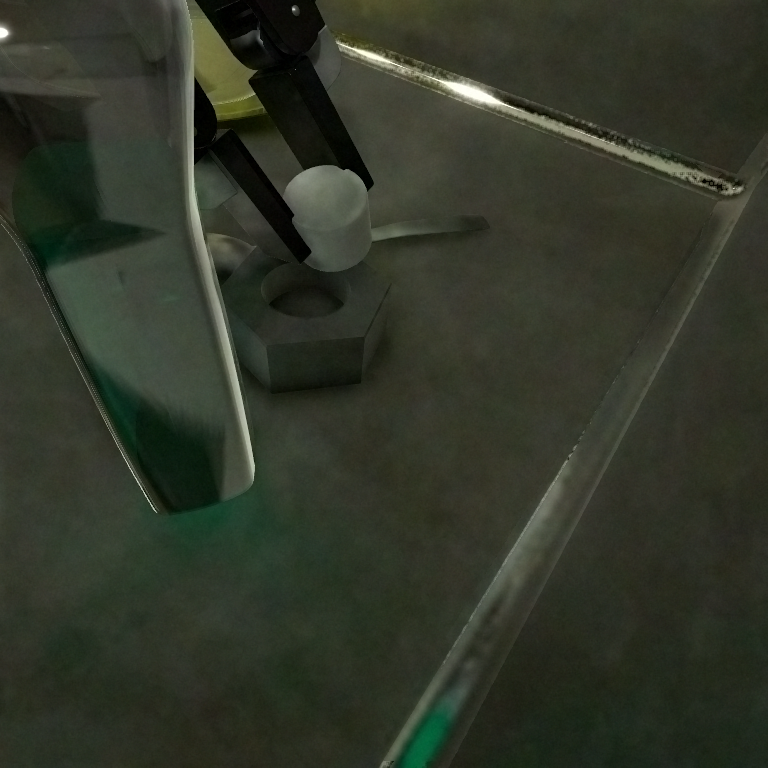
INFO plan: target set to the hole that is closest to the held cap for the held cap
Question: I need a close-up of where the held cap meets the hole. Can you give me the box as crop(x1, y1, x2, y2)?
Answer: crop(230, 90, 500, 360)
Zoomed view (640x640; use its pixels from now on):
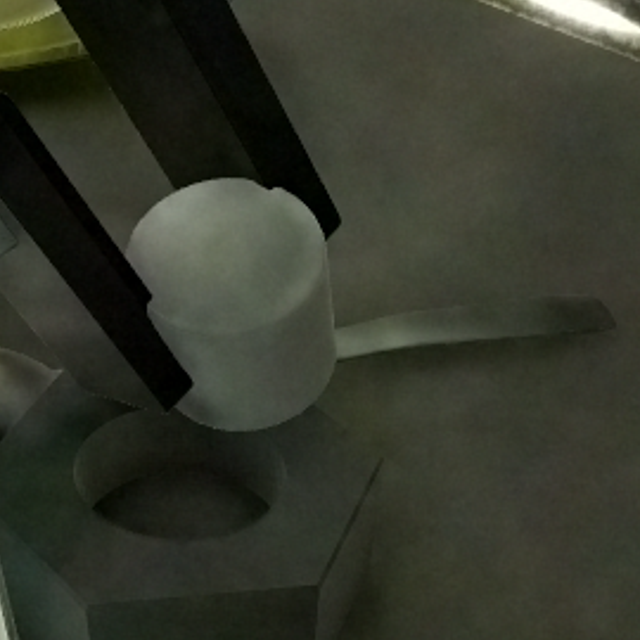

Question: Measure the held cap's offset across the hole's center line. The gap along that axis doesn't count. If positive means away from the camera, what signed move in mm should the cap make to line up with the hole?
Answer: -15.1 mm

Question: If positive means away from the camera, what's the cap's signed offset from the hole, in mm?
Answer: +15.1 mm

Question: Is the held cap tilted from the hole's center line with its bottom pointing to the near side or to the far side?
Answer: Far side

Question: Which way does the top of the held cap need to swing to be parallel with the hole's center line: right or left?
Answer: Right

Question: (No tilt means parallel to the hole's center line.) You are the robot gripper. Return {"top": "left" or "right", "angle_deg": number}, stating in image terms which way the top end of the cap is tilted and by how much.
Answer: {"top": "left", "angle_deg": 9}
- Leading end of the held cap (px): (245, 354)
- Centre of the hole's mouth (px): (180, 468)
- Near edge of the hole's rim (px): (179, 539)
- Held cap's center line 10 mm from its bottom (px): (234, 300)
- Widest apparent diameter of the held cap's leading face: 183 px
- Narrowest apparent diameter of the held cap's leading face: 148 px
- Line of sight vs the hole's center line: 51°
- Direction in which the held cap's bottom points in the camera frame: [0.04, 0.37, 0.93]
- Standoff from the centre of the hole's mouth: 6.4 mm
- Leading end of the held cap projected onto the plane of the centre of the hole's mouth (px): (244, 397)
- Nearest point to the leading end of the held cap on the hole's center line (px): (179, 425)
